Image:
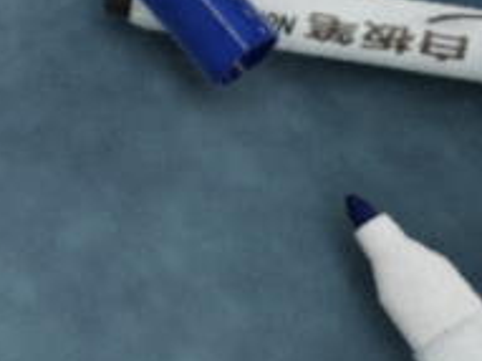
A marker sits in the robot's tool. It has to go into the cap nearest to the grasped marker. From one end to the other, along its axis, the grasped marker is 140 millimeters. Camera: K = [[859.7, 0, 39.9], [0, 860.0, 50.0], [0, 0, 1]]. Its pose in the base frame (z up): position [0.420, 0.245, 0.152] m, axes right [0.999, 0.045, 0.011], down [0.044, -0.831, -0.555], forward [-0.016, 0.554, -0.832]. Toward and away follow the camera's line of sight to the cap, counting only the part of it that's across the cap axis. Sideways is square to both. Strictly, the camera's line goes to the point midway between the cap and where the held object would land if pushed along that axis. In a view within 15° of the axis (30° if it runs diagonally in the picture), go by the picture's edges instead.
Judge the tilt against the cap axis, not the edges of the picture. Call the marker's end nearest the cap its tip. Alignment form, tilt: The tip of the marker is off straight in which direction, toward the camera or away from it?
The tip is off straight by 10° away from the camera.

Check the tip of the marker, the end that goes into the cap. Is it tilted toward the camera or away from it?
Away from it

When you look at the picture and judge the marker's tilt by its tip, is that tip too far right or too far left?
The tip is too far right.

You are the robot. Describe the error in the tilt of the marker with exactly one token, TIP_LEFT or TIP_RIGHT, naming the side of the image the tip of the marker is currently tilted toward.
TIP_RIGHT

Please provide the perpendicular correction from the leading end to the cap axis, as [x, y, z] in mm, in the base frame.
[0.4, -0.1, 3.1]

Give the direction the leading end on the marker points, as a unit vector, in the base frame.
[-0.48, 0.87, -0.02]

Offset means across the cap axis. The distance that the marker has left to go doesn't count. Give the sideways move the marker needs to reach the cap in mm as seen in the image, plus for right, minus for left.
+1.8 mm

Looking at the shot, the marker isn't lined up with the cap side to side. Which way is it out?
Left

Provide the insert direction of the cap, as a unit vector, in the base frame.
[-0.59, 0.80, 0.11]
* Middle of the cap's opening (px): [247, 61]
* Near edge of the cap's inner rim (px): [242, 55]
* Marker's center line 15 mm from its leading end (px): [405, 270]
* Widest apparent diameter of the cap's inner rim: 72 px
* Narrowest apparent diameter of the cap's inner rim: 15 px
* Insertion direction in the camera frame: [-0.56, -0.75, 0.36]
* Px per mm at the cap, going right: 5.5
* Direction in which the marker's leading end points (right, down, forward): [-0.44, -0.74, 0.51]
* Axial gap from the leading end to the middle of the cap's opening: 29.0 mm
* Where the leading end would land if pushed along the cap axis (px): [242, 70]
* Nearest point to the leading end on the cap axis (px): [356, 189]
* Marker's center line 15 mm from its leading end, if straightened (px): [409, 268]
